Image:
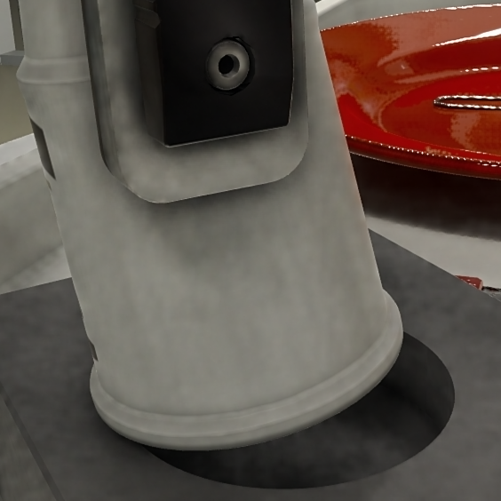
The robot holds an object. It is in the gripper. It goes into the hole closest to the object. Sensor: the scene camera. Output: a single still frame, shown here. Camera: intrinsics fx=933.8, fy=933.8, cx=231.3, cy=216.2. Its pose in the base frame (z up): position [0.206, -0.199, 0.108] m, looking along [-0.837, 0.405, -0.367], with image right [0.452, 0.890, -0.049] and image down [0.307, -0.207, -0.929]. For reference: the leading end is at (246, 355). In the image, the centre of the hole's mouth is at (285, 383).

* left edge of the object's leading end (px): (95, 384)
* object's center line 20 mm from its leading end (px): (214, 231)
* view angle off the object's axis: 61°
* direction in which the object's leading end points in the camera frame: [0.22, 0.91, 0.35]
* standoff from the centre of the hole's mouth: 4.4 mm
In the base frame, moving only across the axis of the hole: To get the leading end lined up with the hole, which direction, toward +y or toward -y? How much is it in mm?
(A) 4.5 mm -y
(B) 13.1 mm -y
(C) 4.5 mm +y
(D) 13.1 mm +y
C
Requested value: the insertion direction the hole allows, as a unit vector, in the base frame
[0.00, 0.00, -1.00]
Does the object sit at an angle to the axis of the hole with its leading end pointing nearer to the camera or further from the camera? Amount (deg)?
0°
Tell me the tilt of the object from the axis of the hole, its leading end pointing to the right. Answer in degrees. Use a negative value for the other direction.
+10
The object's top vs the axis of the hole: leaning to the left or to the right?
left
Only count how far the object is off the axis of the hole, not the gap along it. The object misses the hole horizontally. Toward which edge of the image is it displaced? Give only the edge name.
left
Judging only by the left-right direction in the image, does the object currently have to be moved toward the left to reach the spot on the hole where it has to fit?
No
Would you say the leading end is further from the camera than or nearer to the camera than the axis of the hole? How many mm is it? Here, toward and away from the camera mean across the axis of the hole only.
further, 0.8 mm
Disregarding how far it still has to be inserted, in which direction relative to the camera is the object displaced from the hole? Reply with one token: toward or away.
away
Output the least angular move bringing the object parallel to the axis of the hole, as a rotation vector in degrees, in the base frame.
[-9, 5, 0]
